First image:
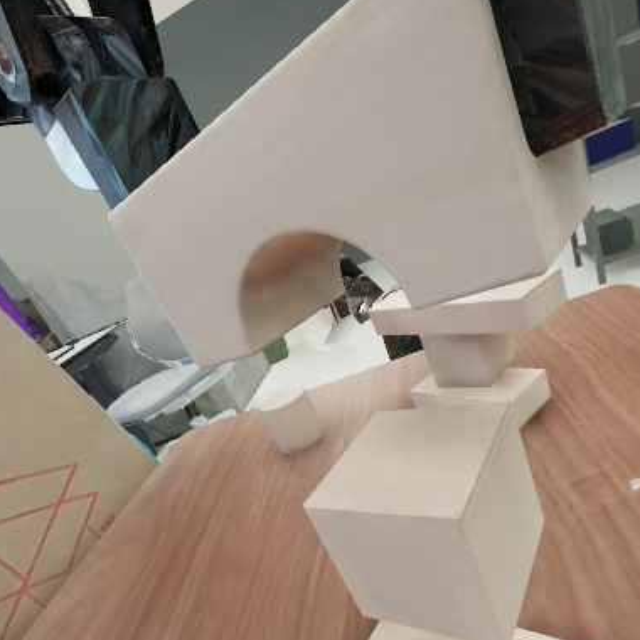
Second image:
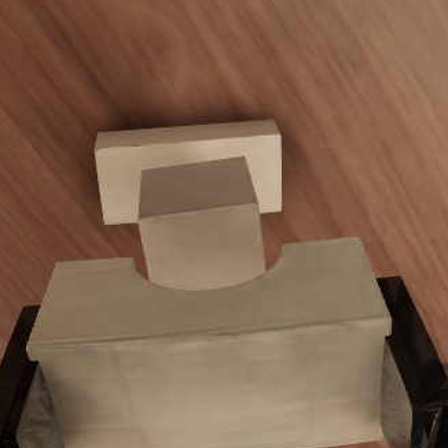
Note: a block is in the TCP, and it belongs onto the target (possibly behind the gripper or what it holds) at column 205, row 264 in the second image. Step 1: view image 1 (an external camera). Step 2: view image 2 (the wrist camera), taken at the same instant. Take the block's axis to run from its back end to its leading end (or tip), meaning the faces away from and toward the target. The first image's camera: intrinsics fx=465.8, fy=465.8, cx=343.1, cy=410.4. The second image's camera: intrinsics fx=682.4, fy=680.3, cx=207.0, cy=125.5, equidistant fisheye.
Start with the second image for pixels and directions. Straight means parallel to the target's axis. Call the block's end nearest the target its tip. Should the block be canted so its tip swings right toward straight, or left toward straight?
Left
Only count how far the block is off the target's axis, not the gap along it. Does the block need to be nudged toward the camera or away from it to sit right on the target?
Away from it
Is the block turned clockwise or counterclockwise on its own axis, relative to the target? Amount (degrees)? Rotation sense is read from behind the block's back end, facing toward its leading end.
Clockwise, 2°
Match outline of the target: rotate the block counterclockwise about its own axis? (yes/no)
Yes
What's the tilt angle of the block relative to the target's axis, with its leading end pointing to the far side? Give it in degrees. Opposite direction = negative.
1
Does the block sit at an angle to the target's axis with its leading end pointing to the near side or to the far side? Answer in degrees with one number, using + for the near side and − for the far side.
-1
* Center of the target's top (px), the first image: x=407, y=451
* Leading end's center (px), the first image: x=370, y=300
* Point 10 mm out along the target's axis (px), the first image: x=388, y=403
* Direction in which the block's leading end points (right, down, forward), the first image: [0.41, 0.84, 0.35]
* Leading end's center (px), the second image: x=212, y=309
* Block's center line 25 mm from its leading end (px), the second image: x=214, y=388
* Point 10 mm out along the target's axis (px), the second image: x=208, y=287
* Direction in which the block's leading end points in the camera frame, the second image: [0.00, -0.33, 0.94]
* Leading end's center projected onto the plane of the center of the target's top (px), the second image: x=205, y=246
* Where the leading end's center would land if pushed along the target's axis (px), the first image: x=421, y=434
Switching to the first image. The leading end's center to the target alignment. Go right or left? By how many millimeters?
Left, 3.4 mm
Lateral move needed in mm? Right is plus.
-3.4 mm
